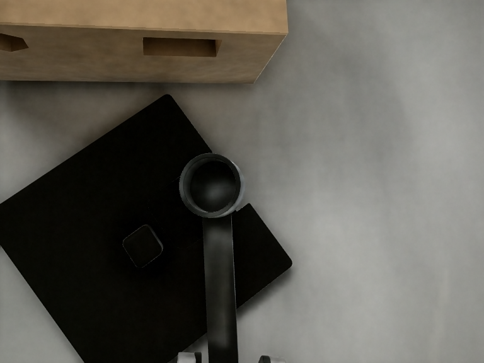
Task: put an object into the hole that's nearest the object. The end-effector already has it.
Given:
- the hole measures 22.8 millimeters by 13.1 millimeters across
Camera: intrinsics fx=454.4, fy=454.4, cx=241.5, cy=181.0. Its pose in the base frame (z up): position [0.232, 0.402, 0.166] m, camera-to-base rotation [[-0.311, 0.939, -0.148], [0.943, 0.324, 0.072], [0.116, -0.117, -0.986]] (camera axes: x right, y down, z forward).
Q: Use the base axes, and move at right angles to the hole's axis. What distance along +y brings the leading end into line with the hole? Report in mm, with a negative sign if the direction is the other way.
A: -7
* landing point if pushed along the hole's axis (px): (206, 52)
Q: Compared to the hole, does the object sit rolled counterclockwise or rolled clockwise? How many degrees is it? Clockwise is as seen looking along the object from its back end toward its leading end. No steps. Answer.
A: counterclockwise, 21 degrees
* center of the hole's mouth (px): (181, 47)
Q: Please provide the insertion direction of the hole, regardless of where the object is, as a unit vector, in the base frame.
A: [-0.93, -0.36, 0.00]
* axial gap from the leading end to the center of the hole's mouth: 32 mm
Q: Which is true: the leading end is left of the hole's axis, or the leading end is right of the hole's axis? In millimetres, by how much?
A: right, 7 mm
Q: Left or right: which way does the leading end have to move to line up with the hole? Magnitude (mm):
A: left, 7 mm
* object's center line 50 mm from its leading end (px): (220, 324)
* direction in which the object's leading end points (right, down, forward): [-0.06, -0.99, 0.10]
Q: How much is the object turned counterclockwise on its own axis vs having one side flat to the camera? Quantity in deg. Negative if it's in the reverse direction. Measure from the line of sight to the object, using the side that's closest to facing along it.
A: 13
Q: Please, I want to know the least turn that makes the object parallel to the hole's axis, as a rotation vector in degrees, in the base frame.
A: [0, 0, -1]
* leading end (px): (211, 155)
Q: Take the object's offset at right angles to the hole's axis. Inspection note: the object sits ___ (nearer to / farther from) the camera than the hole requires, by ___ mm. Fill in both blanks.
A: Farther from, 4 mm
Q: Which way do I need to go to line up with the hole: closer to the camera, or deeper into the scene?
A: Closer to the camera.
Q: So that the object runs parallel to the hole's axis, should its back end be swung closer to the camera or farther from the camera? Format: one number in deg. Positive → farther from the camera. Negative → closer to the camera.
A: 0
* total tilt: 1 degree
